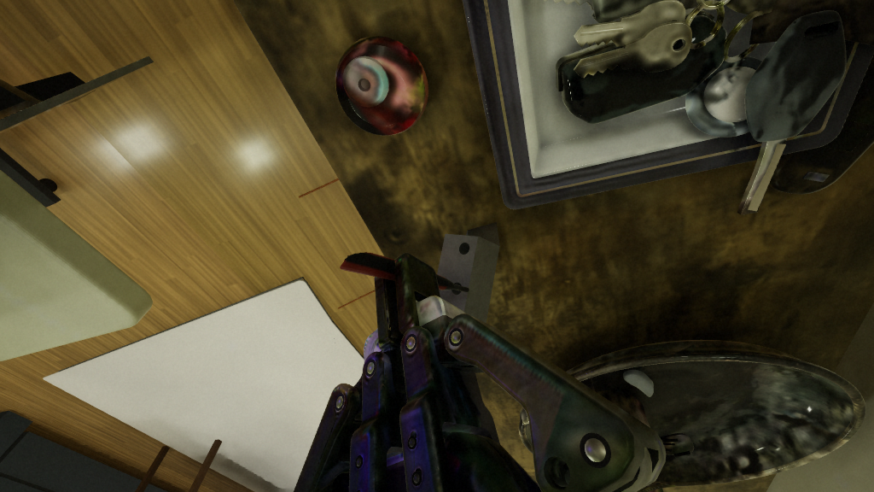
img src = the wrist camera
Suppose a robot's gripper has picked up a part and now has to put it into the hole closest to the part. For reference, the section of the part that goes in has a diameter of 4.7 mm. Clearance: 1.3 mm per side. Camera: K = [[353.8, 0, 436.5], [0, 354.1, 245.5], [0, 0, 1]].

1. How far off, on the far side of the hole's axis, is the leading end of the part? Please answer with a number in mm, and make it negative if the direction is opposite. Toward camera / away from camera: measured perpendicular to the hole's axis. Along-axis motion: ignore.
-7.0
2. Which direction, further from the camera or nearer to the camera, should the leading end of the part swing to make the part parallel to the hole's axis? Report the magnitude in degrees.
0°
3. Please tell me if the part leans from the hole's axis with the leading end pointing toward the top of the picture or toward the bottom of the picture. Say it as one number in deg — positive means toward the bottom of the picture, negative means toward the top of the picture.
1
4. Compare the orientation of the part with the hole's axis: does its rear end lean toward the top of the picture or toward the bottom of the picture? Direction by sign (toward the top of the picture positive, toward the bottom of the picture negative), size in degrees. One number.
1
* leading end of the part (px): [466, 289]
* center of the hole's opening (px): [456, 288]
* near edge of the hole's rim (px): [461, 289]
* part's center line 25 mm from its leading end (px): [441, 284]
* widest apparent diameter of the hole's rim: 13 px
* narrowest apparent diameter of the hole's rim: 10 px
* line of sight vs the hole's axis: 34°
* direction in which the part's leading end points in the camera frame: [0.58, 0.22, 0.78]
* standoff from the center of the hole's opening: 0.0 mm
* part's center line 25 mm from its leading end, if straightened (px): [441, 284]
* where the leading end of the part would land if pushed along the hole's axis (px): [466, 289]
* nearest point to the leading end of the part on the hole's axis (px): [456, 288]
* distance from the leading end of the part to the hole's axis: 7.0 mm
